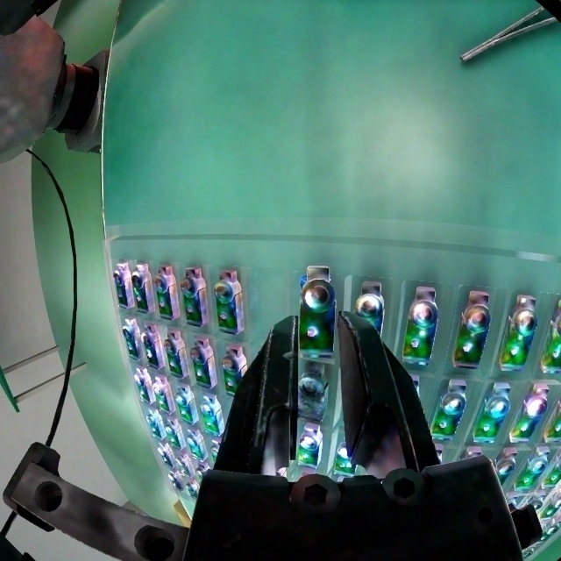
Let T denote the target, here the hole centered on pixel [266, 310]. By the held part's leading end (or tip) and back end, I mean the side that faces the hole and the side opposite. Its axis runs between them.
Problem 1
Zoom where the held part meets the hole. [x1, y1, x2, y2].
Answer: [200, 150, 540, 490]
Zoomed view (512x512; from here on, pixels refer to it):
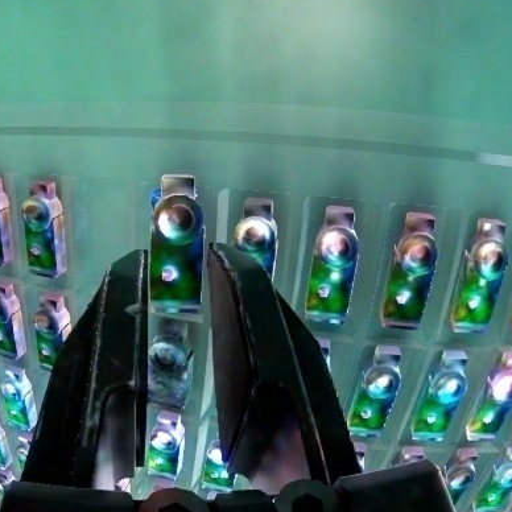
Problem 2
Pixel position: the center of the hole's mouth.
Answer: (99, 241)
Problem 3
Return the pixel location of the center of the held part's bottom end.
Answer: (175, 240)
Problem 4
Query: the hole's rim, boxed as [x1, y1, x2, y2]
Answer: [67, 175, 131, 304]
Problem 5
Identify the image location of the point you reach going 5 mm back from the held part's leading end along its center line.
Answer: (177, 244)
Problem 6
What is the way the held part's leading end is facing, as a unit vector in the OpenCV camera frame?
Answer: [0.07, -0.12, 0.99]
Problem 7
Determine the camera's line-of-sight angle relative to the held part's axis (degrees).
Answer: 13°
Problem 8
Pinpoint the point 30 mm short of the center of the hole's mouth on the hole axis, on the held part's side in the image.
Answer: (47, 277)
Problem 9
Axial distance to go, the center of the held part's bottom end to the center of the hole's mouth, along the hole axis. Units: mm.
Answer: 16 mm
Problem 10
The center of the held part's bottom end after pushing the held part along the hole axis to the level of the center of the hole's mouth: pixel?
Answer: (192, 222)
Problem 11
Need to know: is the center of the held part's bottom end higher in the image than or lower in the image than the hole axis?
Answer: Higher
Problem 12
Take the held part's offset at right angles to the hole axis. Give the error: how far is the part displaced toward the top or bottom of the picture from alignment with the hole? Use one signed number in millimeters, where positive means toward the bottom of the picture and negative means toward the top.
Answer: -10 mm
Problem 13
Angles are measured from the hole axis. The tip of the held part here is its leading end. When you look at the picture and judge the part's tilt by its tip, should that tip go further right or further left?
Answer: The tip should go further right.
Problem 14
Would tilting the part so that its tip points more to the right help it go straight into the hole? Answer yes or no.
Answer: yes
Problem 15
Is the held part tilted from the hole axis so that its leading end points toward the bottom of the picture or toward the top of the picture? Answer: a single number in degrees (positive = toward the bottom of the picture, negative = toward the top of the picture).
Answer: +8
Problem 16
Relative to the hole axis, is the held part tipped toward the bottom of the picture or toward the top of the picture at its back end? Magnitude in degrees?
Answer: Up, 8°
